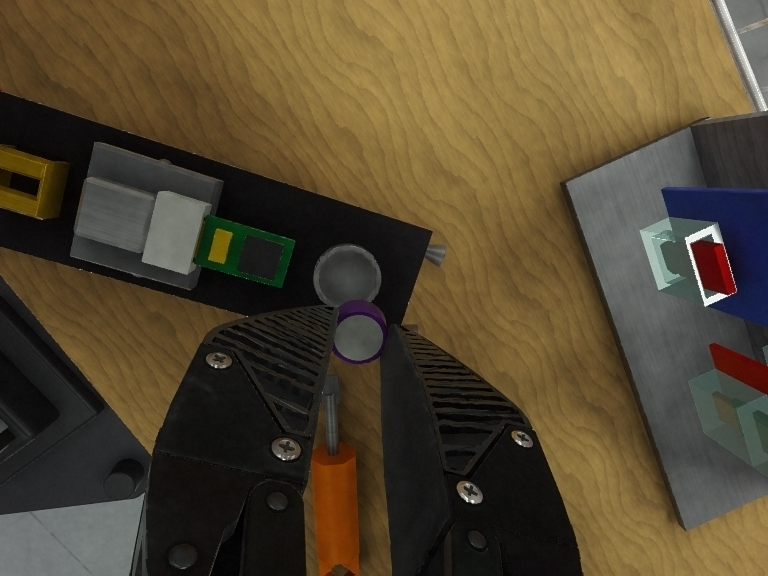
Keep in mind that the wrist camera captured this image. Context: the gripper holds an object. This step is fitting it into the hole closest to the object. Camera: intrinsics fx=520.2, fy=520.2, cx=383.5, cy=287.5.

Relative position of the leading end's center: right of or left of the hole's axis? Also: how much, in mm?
3 mm right

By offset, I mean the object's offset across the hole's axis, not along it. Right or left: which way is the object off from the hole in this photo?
It's off to the right.
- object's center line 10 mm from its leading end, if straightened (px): (359, 335)
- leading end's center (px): (357, 326)
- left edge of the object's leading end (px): (329, 326)
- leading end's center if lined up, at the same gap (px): (348, 288)
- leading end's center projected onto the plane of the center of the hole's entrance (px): (355, 314)
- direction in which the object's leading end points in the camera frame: [-0.08, -0.29, 0.95]

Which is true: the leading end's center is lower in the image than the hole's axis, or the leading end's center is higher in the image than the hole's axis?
lower

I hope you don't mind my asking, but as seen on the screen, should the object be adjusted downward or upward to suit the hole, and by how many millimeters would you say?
Upward, 12 mm

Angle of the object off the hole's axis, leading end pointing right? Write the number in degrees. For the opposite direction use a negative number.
1

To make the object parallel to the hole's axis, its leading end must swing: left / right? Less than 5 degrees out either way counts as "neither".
neither
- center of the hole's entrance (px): (347, 279)

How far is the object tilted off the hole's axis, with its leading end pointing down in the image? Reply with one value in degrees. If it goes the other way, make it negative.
-5

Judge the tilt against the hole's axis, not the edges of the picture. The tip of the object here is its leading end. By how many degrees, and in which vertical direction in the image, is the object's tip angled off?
5° up
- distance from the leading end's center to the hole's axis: 13 mm
